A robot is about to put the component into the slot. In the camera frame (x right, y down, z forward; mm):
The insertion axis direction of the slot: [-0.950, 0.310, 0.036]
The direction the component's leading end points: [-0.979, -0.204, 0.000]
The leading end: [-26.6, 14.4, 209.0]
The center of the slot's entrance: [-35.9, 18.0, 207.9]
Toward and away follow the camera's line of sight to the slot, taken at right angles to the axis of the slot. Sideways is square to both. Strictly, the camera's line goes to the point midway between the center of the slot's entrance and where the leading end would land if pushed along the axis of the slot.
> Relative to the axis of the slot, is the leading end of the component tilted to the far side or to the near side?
Near side
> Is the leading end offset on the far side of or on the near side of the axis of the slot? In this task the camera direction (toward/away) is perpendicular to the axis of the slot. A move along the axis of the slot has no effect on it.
Far side
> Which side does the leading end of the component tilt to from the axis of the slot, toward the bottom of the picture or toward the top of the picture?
Up
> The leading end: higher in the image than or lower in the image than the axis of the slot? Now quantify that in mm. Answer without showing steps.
1 mm higher
